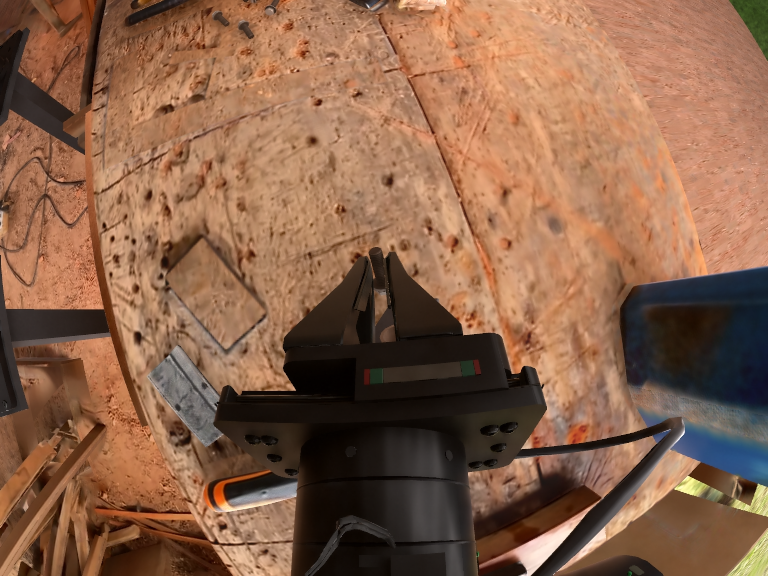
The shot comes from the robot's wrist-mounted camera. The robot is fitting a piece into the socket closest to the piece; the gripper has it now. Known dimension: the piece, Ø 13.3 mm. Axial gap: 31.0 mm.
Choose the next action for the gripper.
Swing the piece's back end 7.5 degrees away from the camera, pivoting on its leading end. Then push it straight in.
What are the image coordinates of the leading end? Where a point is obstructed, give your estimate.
(385, 290)
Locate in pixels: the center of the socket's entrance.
(396, 334)
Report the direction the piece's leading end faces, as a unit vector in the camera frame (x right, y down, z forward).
[0.20, 0.76, 0.61]
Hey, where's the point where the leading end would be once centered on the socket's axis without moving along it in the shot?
(385, 290)
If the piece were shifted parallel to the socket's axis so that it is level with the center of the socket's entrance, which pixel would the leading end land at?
(396, 333)
